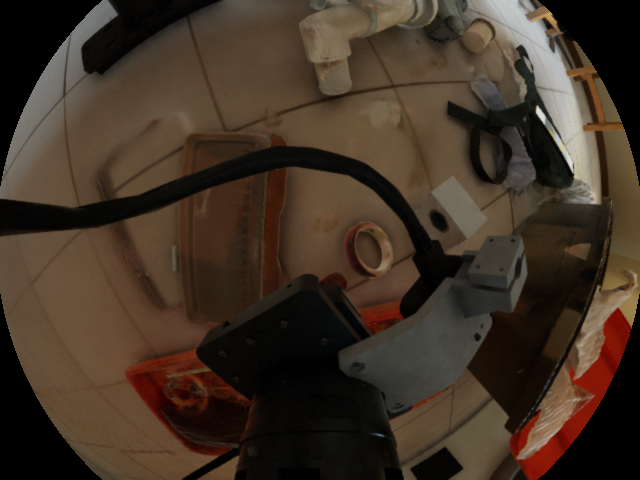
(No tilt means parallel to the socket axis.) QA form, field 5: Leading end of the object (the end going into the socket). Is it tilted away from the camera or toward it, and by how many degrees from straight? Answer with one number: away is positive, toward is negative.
-9°
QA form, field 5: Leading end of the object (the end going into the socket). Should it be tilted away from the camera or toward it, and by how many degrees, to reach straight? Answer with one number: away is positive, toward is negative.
9°
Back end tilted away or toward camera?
away
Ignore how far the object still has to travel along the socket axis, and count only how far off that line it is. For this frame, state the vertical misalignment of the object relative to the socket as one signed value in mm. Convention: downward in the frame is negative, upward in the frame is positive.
+9.9 mm
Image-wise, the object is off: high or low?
High
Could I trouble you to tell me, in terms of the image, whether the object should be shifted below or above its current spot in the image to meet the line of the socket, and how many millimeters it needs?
Below, 9.9 mm
